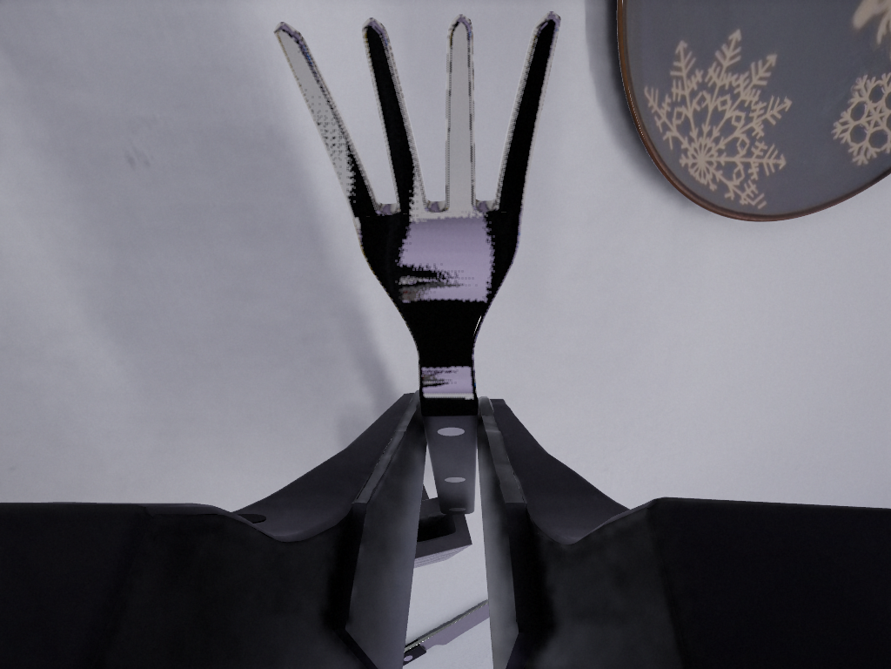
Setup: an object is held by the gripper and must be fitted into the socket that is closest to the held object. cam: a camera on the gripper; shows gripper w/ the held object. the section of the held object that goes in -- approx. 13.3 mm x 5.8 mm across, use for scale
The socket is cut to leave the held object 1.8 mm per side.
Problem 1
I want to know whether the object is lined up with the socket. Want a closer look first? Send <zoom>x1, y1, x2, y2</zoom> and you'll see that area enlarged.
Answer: <zoom>370, 450, 530, 610</zoom>
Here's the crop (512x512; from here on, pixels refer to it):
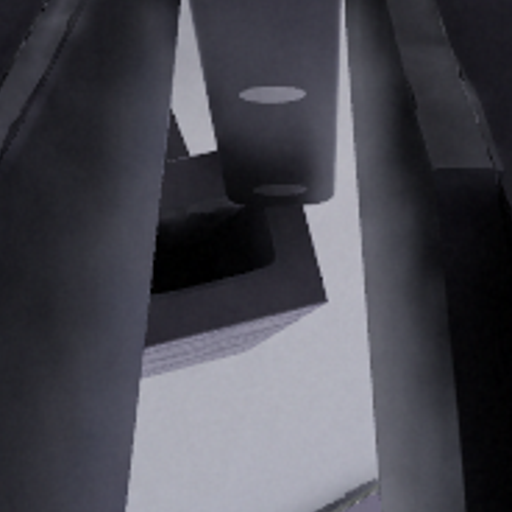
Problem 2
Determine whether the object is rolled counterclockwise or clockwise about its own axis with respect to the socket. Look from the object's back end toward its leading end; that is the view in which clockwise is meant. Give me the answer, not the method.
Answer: clockwise
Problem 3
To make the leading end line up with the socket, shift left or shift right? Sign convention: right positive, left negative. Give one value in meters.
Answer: -0.009
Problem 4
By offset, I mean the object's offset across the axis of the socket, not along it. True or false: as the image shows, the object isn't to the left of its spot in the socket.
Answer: True
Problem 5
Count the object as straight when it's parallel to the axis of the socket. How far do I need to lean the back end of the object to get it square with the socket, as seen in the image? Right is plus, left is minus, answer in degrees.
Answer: 12°
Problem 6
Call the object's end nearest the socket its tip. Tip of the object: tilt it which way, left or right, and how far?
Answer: 12° to the left
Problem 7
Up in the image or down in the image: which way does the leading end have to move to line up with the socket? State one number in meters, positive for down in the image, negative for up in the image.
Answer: 0.007
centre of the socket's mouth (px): (203, 242)
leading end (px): (280, 185)
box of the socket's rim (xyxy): [128, 188, 278, 298]
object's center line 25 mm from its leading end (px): (277, 141)
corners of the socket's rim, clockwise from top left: (128, 219), (259, 188), (278, 265), (145, 298)
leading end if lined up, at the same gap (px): (207, 238)
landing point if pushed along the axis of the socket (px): (276, 189)
